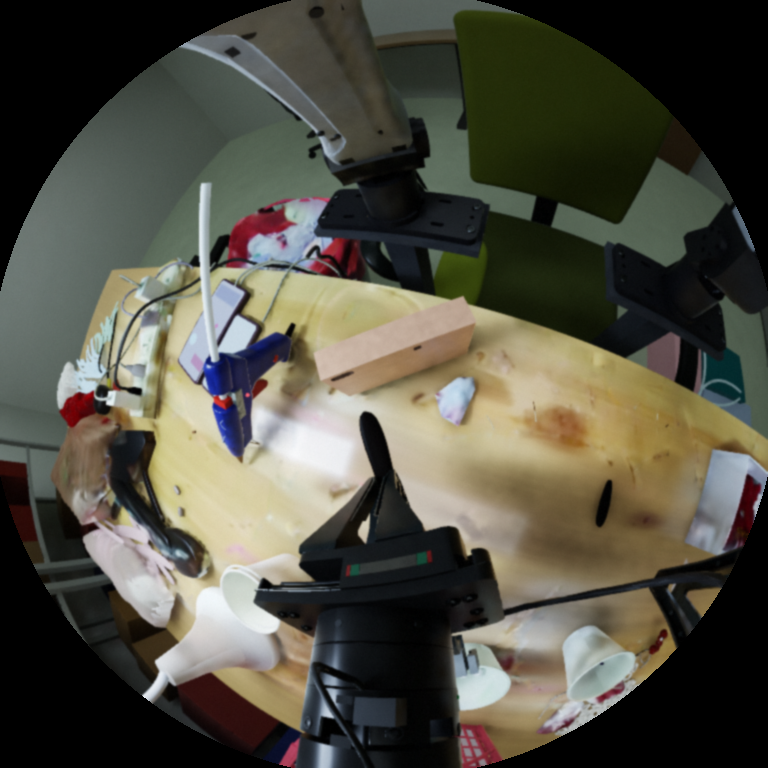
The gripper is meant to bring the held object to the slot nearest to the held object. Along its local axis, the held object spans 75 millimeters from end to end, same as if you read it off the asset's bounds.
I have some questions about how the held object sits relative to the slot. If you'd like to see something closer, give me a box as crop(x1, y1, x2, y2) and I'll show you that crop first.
crop(280, 330, 450, 500)
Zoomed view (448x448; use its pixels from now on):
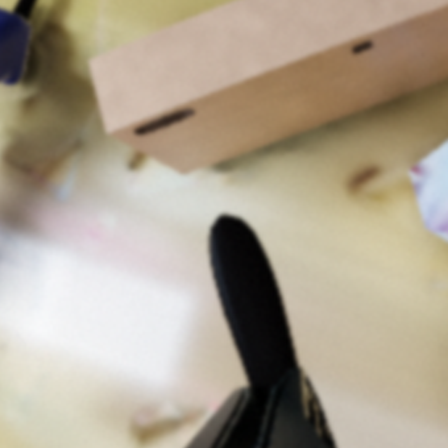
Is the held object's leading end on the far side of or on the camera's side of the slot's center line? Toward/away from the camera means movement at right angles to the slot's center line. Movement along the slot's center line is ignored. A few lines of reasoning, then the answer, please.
Leading end at (224,214), slot at (164,122)
Gap along the axis ≈ 30.7 mm
Pushed straight in, it lands at (191,109)
Its miss has a component of 4.5 px towards the camera
Scale that way ≈ 1.21 px/mm
Offset = 4.5 / 1.21 = 3.7 mm
Answer: camera's side
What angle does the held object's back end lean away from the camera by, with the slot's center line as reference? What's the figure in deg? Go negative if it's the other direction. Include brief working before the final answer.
If it were straight, the held object would be seen about 79° from end-on
It's seen about 82° from end-on
Its back end leans 82 - 79 = 3° away from the camera, so its leading end points towards the camera
Answer: 3
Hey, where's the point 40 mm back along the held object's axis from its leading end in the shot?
(268,361)
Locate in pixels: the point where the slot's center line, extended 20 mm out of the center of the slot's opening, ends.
(183,189)
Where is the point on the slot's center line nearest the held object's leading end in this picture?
(194,226)
